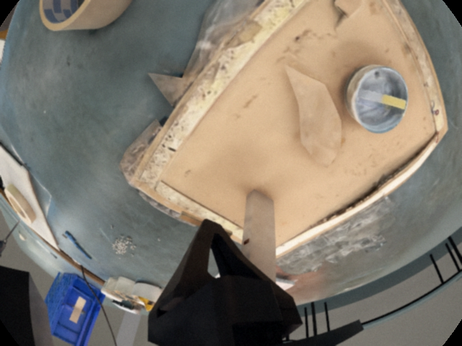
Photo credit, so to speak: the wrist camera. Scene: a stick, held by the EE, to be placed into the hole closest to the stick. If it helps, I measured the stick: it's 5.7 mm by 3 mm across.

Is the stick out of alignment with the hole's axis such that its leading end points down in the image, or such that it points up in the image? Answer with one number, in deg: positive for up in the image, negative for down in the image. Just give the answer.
+4
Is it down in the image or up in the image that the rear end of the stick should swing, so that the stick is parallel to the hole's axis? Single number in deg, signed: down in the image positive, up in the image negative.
-4
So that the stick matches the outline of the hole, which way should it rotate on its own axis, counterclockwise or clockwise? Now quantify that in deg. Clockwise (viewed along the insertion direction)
Can't tell exactly from this view: probably between 56° clockwise and 9° counterclockwise. I'd look again from closer, or from another side.
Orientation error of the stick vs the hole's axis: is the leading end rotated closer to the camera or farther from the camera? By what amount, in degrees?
Farther, 7°
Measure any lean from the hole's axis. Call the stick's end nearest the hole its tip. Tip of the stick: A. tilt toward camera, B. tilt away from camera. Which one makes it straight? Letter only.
A
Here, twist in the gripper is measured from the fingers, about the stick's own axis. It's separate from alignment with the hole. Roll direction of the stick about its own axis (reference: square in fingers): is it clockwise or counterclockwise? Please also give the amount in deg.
Unclear from this view: somewhere between 48° clockwise and 17° counterclockwise. I'd look again from closer, or from another side.
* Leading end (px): x=230, y=234
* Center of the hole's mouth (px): x=246, y=241
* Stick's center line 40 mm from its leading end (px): x=184, y=216
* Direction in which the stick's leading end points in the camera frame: [0.79, 0.46, 0.40]
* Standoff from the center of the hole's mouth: 15.9 mm
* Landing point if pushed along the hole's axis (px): x=246, y=242
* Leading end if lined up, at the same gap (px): x=230, y=234
